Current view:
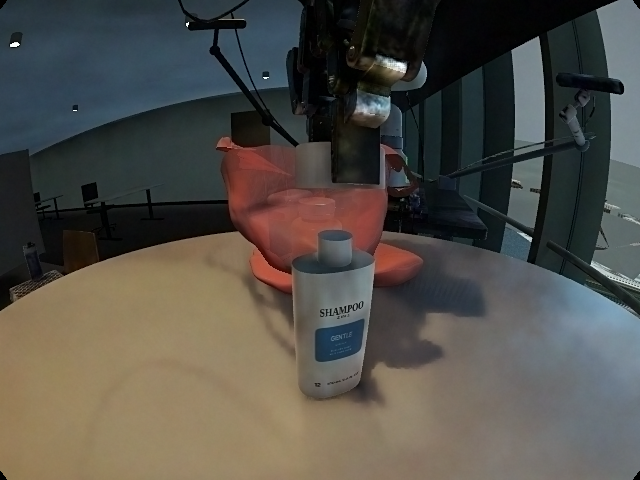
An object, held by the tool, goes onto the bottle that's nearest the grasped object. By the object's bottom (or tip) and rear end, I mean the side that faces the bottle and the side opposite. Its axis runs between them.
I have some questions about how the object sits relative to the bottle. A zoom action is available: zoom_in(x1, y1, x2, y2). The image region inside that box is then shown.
zoom_in(280, 130, 420, 270)
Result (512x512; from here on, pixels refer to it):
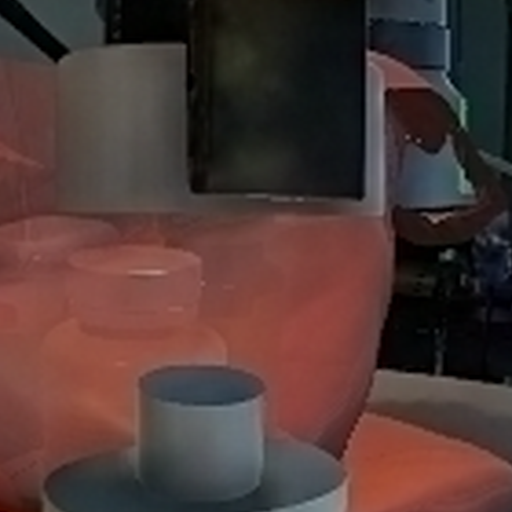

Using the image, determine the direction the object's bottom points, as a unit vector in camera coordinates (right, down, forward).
[0.00, 0.98, 0.20]

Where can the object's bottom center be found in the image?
(224, 212)

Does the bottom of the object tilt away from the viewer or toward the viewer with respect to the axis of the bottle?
Toward

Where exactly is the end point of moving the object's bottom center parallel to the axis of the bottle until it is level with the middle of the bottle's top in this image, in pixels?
(219, 380)

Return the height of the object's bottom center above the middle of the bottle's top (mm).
24.0 mm

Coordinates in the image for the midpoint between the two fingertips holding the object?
(220, 197)

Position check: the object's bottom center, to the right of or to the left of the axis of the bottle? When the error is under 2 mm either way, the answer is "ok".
Right

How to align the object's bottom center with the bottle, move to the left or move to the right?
Left

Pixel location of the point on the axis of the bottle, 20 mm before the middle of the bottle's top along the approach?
(205, 242)

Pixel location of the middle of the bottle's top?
(201, 383)
